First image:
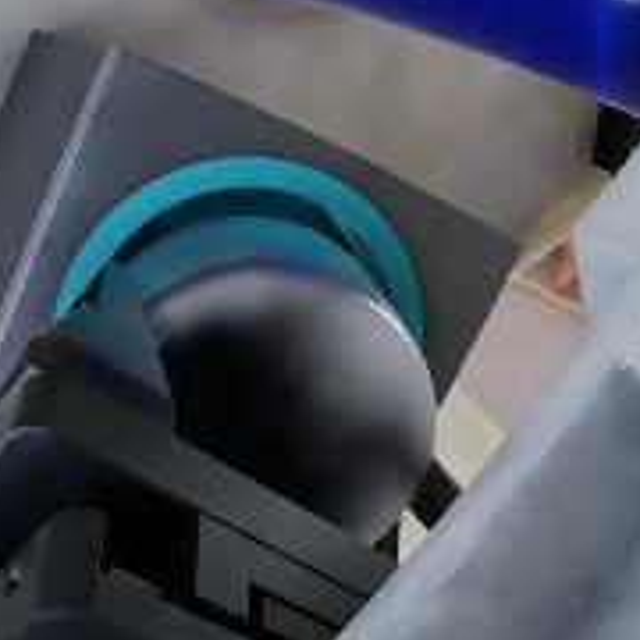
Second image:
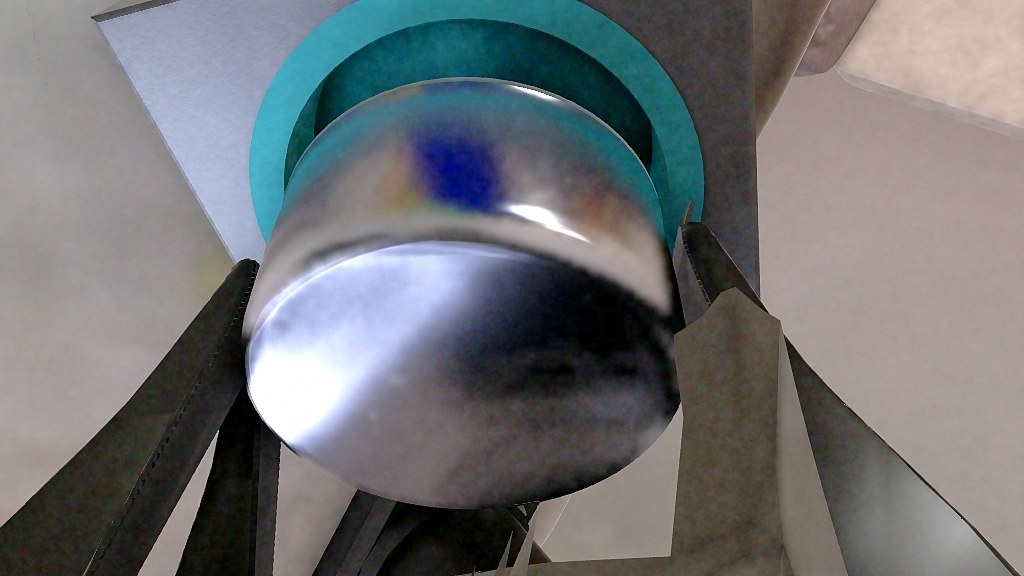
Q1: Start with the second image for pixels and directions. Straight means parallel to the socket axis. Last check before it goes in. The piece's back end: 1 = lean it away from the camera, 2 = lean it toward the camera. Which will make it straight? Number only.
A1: 2
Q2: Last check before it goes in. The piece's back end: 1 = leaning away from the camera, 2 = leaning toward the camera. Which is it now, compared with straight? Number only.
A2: 1
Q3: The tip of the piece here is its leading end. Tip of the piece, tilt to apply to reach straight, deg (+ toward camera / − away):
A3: -5°
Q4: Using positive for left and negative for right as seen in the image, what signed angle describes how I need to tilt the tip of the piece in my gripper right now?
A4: -3°
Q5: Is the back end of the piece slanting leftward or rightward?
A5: It slants rightward.
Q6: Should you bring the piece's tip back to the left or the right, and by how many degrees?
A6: The right, 3°
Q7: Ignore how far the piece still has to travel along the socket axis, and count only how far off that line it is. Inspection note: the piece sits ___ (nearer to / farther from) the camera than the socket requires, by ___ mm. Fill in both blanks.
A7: Farther from, 4.0 mm
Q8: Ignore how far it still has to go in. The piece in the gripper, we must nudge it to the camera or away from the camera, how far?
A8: To the camera, 4.0 mm.
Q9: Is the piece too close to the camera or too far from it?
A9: Too far
